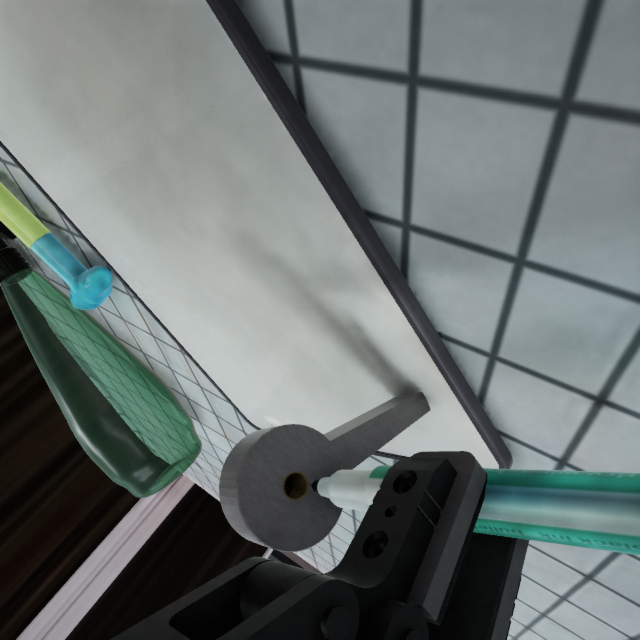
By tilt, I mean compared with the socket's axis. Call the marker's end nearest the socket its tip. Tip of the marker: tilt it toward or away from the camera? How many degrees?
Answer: Away, 10.7°
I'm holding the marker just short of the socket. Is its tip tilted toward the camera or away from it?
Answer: Toward the camera.
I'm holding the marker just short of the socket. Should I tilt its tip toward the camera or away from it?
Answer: Away from the camera.
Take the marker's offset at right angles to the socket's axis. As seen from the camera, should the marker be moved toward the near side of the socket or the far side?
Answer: near
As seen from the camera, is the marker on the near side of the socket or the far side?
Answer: far
